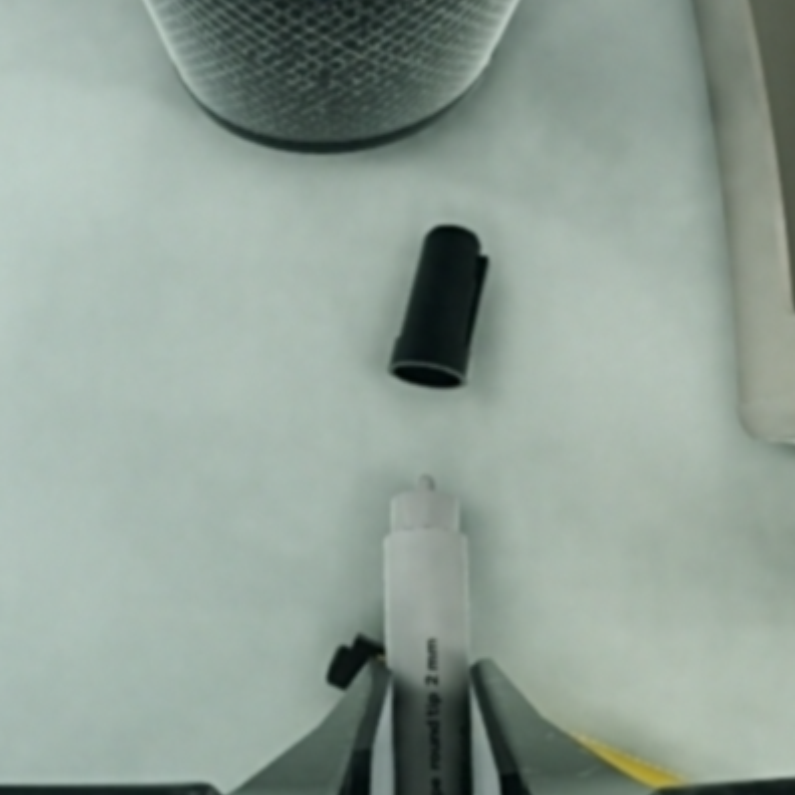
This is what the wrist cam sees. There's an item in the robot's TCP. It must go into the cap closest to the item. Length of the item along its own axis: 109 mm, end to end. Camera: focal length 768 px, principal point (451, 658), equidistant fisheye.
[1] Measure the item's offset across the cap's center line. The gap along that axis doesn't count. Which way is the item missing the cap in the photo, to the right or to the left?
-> It's missing it to the right.
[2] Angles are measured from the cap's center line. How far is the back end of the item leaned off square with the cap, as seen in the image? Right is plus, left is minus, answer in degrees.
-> 10°
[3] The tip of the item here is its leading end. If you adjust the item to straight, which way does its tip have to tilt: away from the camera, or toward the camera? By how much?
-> Toward the camera, 10 degrees
